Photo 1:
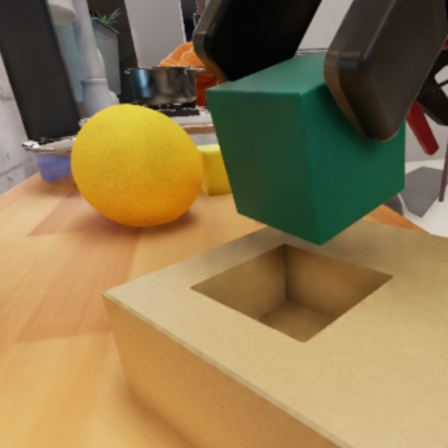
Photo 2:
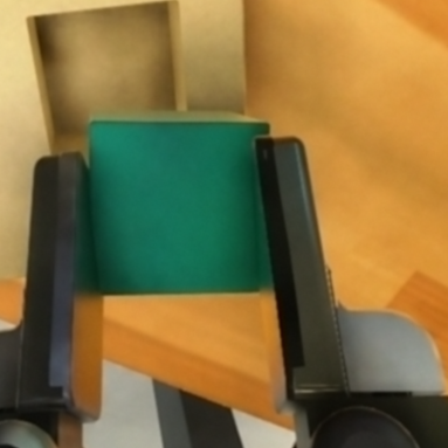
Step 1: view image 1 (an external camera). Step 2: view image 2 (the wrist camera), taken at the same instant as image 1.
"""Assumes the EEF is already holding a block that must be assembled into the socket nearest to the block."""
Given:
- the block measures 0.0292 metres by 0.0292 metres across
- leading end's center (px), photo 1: (318, 202)
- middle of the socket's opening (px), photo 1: (292, 282)
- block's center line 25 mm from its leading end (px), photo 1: (303, 92)
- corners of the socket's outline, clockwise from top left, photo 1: (188, 287), (284, 243), (394, 276), (304, 343)
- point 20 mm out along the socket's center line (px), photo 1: (290, 189)
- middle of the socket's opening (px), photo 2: (112, 83)
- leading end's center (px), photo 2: (160, 179)
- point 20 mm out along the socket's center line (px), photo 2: (117, 109)
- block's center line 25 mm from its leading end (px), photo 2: (175, 205)
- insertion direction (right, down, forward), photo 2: [-0.11, -0.41, 0.91]
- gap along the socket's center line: 11.8 mm
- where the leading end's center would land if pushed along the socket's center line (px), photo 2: (153, 159)
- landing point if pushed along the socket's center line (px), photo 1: (317, 247)
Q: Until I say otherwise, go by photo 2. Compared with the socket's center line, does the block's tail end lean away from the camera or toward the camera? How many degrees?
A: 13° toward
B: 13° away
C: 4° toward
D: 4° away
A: A
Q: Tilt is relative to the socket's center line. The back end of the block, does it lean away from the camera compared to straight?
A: No
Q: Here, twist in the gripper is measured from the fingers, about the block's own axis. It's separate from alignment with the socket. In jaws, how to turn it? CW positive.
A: -6°
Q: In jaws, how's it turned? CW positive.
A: +6°
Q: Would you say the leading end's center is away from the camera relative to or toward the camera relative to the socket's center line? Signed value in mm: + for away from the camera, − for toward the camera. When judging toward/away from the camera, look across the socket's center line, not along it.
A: 19.8
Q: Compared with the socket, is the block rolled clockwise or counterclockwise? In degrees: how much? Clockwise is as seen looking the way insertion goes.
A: clockwise, 8°
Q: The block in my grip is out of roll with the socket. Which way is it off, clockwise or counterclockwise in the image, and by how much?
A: Clockwise, by 8°.
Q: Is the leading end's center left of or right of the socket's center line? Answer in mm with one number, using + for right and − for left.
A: 4.3
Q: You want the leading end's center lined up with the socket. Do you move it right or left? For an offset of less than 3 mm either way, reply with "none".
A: left
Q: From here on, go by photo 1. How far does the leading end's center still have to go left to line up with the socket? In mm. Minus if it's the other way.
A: 5.9
